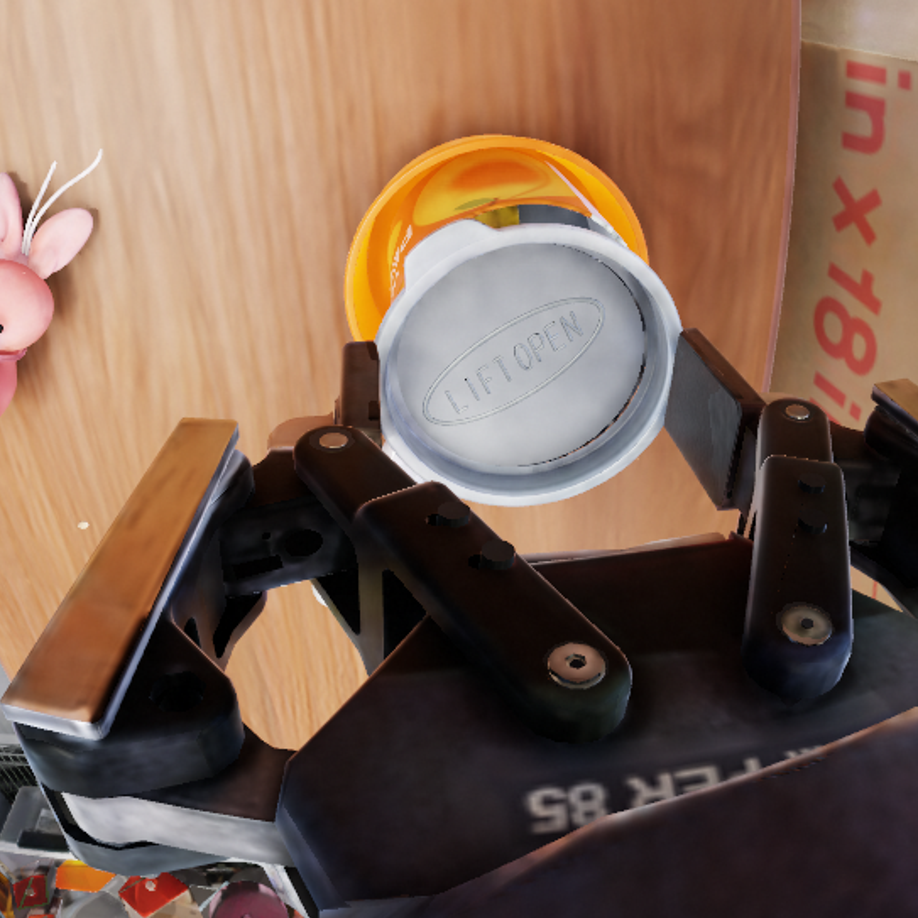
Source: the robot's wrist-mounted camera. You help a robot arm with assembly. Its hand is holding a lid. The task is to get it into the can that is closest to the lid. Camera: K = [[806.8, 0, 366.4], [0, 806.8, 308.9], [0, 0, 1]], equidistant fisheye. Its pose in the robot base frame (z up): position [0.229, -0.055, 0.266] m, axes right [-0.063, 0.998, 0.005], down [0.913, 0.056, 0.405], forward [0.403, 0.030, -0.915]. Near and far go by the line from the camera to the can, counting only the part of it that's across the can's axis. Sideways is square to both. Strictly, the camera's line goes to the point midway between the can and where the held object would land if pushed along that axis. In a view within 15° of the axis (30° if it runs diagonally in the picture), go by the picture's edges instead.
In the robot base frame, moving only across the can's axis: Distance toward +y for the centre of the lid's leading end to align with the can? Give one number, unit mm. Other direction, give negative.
+5.4
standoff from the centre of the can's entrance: 27.6 mm
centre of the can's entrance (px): (522, 322)
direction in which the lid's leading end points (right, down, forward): [-0.01, -0.42, 0.91]
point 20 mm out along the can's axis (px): (538, 359)
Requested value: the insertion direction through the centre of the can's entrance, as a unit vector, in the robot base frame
[0.00, 0.00, -1.00]
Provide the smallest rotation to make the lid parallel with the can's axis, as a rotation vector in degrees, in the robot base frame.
[0, -1, 0]
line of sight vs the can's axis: 27°
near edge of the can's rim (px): (477, 212)
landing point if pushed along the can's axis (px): (503, 307)
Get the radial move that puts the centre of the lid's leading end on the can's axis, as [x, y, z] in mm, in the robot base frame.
[3.7, 5.4, 0.0]
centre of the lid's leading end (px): (523, 359)
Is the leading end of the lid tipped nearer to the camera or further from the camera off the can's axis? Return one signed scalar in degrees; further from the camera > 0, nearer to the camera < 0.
-1
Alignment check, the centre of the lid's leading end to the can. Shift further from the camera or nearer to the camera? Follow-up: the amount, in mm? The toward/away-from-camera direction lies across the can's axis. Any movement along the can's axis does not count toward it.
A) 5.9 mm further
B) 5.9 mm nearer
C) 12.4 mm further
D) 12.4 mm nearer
A
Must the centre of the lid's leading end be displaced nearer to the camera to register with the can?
no
